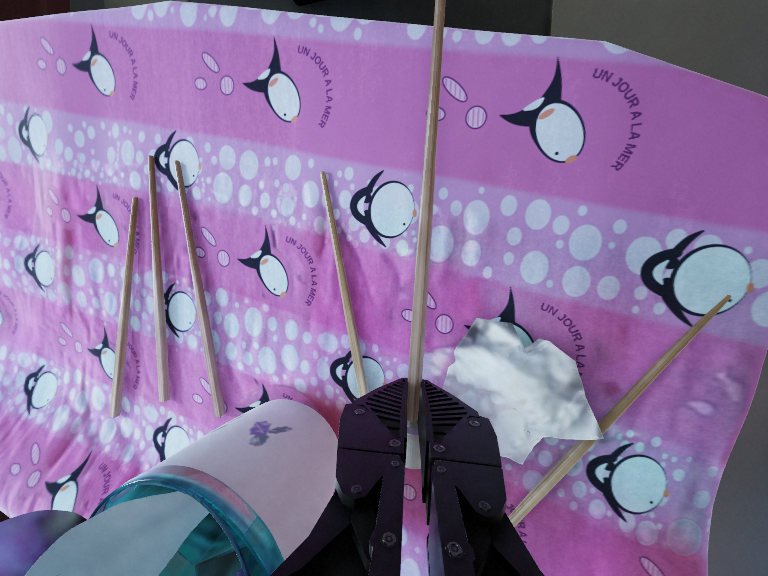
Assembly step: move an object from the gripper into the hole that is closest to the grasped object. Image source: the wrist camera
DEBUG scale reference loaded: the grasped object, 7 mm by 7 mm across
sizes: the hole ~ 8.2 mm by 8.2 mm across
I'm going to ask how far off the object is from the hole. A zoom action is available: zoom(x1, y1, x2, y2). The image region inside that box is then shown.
zoom(360, 350, 460, 450)
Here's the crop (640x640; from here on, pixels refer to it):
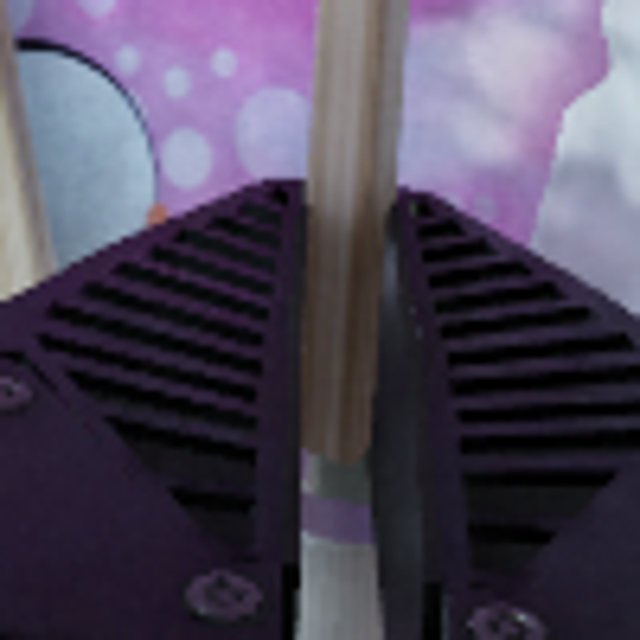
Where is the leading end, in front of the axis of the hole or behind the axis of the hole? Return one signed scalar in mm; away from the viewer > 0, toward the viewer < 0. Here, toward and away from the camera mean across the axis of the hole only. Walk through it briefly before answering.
Leading end at (333, 456), hole at (348, 475)
Gap along the axis ≈ 2.9 mm
Pushed straight in, it lands at (332, 484)
Its miss has a component of 10.9 px toward the viewer
Scale that way ≈ 6.33 px/mm
Offset = 10.9 / 6.33 = 1.7 mm
Answer: -1.7
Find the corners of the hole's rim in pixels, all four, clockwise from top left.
(313, 443), (396, 458), (385, 509), (299, 493)
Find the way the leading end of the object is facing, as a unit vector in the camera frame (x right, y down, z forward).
[-0.05, 0.99, 0.15]
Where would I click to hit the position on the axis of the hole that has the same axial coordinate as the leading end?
(350, 447)
